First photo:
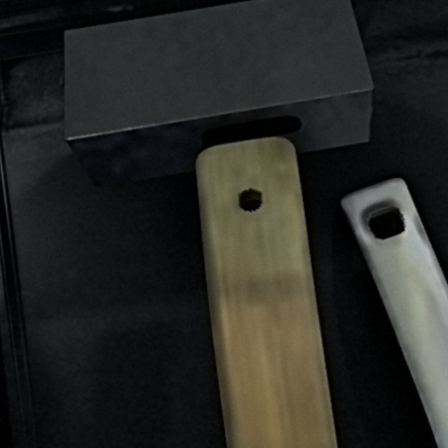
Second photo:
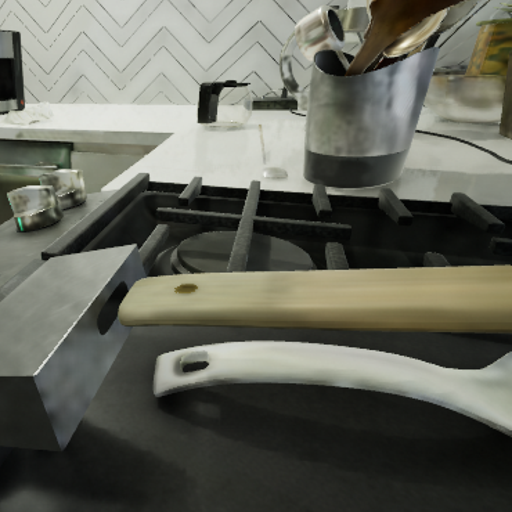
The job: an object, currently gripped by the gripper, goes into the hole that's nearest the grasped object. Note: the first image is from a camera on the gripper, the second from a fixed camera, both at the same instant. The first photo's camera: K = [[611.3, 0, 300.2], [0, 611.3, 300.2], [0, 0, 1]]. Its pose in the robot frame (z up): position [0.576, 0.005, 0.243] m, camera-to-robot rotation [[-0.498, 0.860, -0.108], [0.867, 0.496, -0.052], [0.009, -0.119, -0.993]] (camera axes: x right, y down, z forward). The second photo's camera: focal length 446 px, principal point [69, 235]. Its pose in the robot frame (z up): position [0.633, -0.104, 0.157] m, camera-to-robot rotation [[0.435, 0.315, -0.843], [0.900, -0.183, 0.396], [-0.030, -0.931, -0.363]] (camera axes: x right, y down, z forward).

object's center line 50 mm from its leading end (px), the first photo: [269, 325]
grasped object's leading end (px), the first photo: [244, 146]
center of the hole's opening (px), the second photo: [113, 305]
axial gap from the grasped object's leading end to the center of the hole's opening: 7 mm
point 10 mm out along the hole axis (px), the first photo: [255, 160]
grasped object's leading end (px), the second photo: [129, 300]
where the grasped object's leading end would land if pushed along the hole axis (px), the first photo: [241, 126]
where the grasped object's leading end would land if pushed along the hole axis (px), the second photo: [109, 302]

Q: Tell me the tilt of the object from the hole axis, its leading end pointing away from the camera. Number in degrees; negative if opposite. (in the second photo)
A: -0.9
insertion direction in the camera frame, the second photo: [-0.86, 0.16, 0.49]

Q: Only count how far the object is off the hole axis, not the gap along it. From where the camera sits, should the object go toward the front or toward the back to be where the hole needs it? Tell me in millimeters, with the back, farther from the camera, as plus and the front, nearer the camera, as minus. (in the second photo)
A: +3 mm

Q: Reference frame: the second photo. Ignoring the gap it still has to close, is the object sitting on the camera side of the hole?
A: Yes
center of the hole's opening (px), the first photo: [250, 130]
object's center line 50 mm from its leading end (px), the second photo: [313, 295]

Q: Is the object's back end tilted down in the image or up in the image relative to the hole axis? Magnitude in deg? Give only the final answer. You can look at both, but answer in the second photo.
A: down, 3.7°

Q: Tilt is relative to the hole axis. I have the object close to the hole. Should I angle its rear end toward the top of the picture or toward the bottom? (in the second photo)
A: Top
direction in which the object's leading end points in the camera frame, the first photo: [-0.15, -0.92, 0.35]

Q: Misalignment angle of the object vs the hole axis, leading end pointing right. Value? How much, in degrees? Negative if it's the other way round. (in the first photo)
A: 0.8

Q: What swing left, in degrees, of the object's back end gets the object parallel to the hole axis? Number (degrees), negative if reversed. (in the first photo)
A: -0.8
